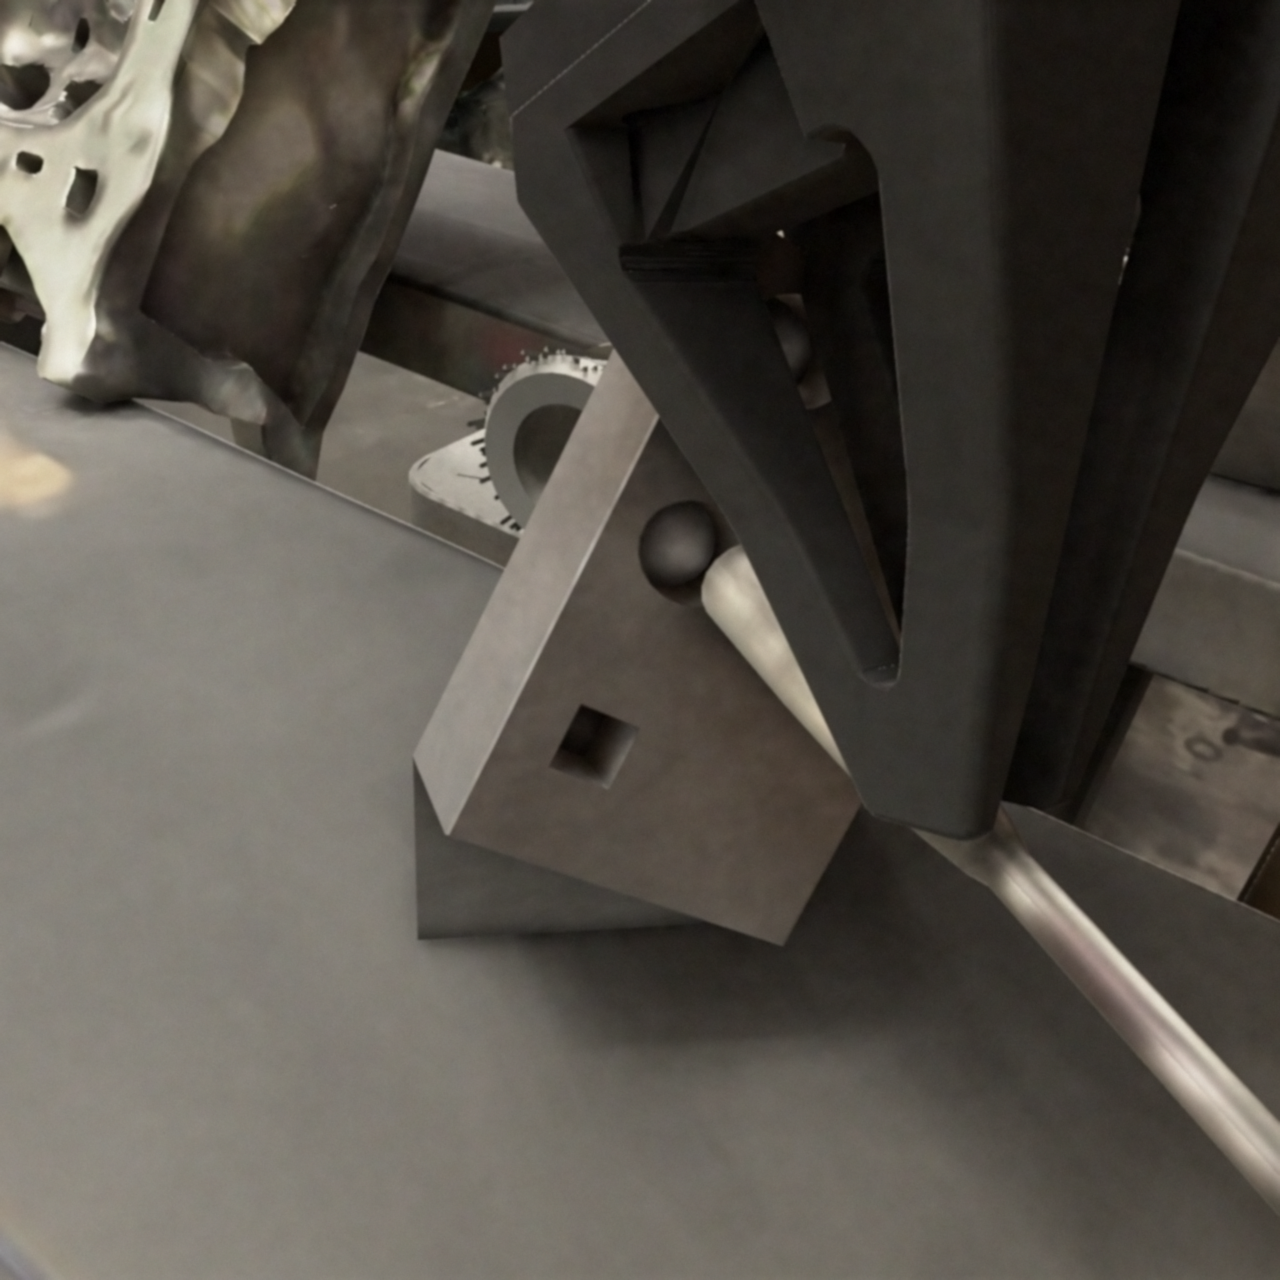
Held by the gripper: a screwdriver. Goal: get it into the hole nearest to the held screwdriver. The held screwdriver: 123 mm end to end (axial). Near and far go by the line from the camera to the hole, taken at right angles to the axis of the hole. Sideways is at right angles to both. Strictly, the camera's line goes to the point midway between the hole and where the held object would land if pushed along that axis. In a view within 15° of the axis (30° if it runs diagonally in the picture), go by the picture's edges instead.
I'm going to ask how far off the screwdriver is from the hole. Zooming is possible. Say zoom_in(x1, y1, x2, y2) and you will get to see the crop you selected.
zoom_in(560, 370, 870, 680)
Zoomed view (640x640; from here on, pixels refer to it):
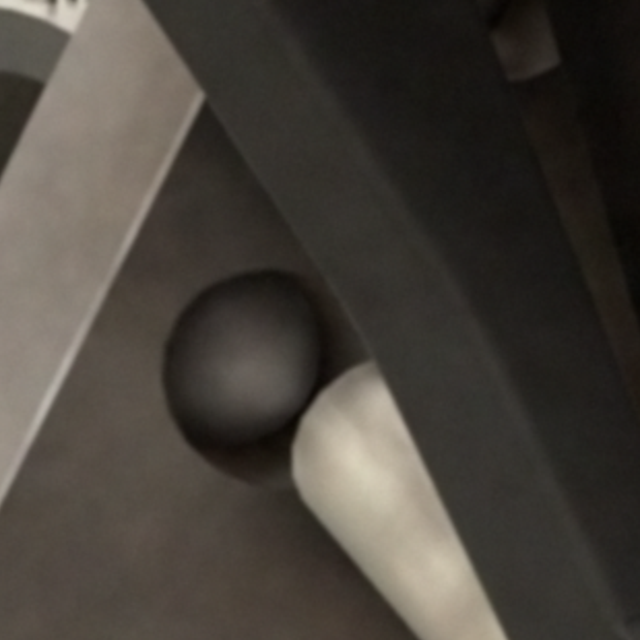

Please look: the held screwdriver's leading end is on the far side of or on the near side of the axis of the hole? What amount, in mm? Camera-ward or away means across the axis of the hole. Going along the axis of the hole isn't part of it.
far side, 6.6 mm

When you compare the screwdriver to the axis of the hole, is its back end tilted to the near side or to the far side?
far side

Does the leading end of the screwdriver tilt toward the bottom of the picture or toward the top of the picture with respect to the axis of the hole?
up

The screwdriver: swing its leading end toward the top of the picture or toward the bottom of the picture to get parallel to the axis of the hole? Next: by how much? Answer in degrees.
down, 13°

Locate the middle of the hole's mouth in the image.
(276, 380)

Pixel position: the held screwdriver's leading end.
(386, 437)

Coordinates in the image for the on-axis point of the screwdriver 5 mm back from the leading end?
(429, 485)

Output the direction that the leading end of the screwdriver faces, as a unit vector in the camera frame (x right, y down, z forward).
[-0.45, -0.60, 0.66]

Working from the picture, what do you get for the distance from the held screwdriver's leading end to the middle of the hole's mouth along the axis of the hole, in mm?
3.6 mm

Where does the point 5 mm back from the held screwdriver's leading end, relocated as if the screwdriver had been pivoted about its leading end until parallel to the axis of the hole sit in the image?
(421, 458)

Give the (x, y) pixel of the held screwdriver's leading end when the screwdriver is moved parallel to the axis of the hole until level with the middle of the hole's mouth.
(362, 423)
